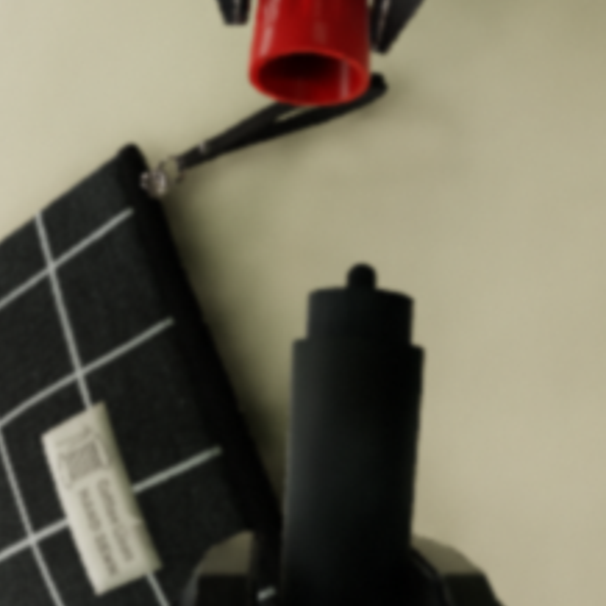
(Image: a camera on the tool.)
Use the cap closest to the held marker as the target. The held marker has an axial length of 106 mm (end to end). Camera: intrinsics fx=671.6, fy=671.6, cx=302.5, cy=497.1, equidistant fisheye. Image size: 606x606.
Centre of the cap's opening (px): (308, 78)
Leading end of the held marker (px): (362, 263)
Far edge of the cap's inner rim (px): (309, 102)
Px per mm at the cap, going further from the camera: 3.0
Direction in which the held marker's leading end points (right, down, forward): [0.05, -0.99, -0.11]
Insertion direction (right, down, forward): [0.05, -1.00, -0.08]
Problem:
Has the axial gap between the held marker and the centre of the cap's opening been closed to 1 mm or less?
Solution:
No
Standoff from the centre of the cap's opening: 32 mm
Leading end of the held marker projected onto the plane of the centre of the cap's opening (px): (369, 73)
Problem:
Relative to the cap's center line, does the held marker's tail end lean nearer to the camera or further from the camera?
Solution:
Further
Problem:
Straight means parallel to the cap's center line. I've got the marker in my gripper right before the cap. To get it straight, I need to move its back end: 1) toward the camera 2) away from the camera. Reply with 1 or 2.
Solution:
1
